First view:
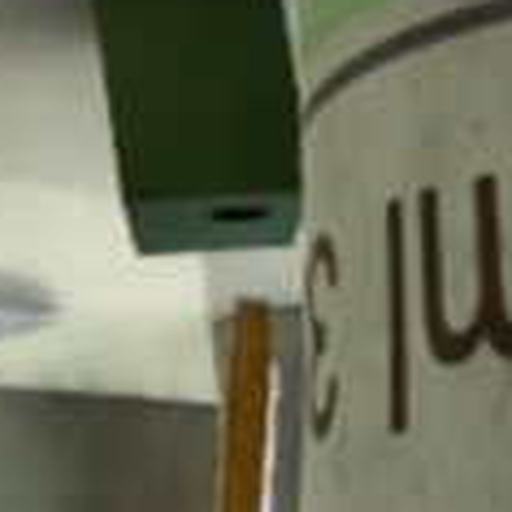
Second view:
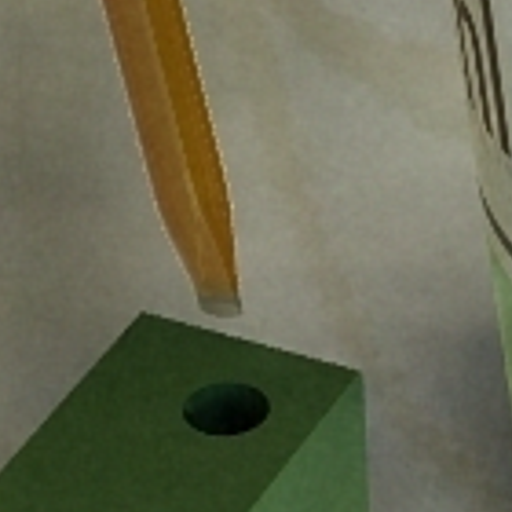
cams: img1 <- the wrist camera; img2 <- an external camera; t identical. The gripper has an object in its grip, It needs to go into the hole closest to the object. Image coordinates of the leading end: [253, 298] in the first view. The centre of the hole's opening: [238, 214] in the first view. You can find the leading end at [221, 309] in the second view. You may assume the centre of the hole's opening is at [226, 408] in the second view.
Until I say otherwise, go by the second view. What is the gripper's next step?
Tilt the object's rear end 9° right and 2° towards the camera, pivoting on its leading end. Move the object 0.7 mm away from the camera. Then guide it straight in.
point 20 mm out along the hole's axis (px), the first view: [258, 385]
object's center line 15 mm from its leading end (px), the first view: [246, 428]
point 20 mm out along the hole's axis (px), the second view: [210, 193]
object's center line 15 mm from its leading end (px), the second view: [177, 143]
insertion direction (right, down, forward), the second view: [0.08, 0.82, 0.57]
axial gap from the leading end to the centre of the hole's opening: 9.9 mm
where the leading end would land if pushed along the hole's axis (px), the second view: [228, 414]
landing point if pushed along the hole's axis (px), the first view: [243, 214]
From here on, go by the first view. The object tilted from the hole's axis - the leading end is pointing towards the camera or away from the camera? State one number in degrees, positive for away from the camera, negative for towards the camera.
-2
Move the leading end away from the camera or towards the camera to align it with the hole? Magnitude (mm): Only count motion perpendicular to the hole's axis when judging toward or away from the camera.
0.5 mm towards
